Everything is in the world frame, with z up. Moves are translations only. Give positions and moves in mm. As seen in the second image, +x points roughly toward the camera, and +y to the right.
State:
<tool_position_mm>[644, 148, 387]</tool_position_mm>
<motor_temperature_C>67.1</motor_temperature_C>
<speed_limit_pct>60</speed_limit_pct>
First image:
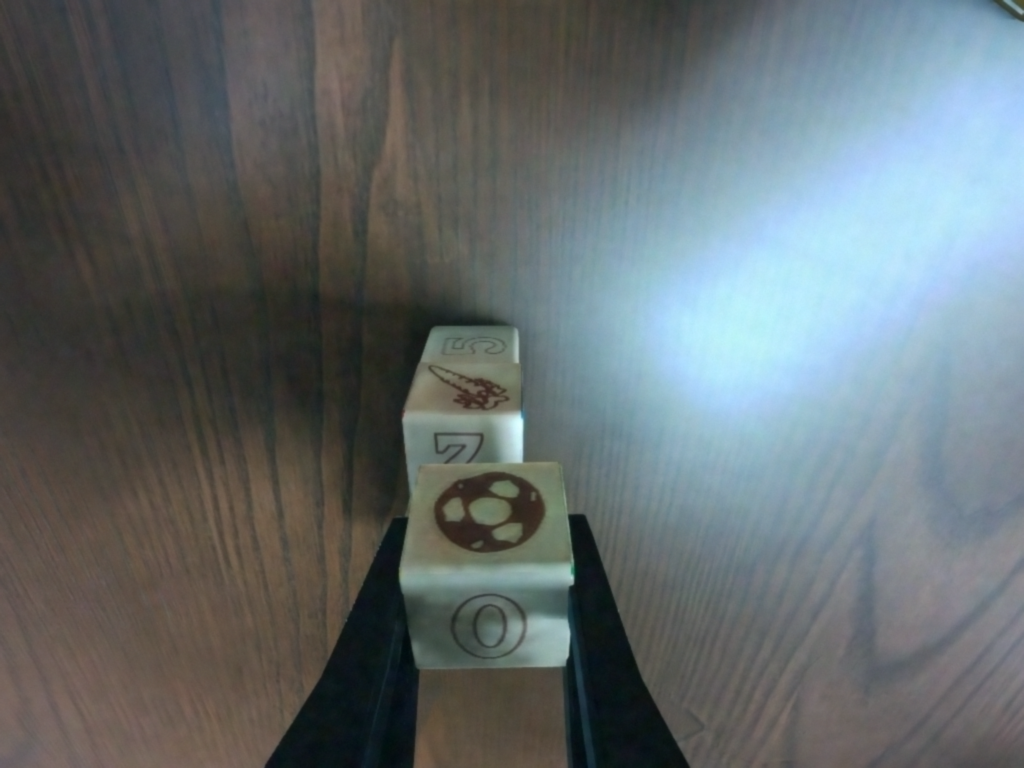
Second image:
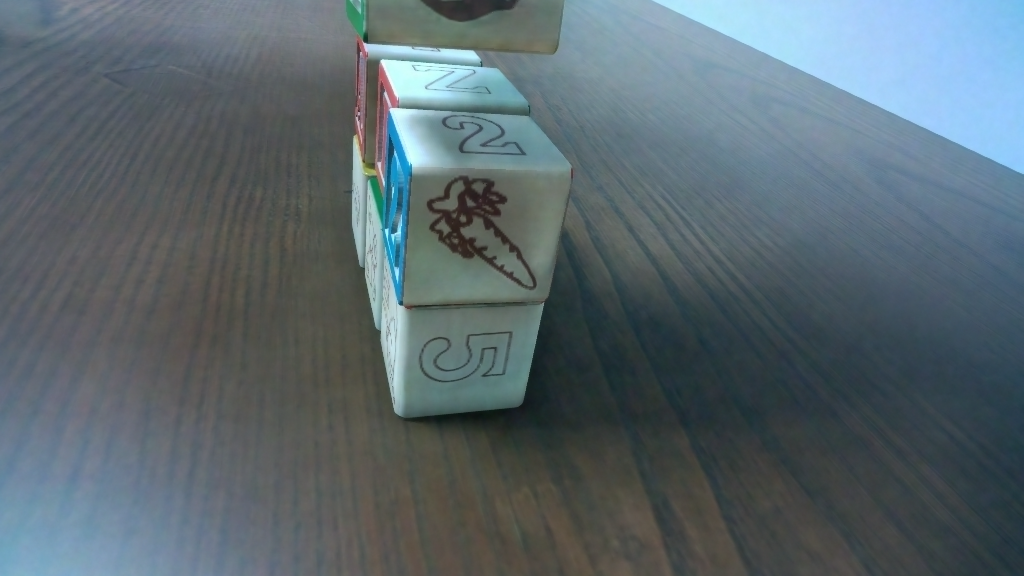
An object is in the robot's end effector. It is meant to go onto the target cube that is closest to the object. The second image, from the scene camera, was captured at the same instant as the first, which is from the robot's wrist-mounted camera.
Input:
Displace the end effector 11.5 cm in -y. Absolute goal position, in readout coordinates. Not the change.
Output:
[644, 33, 387]
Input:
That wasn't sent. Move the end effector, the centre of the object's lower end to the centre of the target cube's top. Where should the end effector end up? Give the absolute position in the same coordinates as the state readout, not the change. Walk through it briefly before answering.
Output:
Now at [644, 148, 387]
Move by [-2, 8, -17]
x: 644 - 2 = 642
y: 148 + 8 = 156
z: 387 - 17 = 370
Answer: [642, 156, 370]
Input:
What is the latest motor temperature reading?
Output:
67.1 C
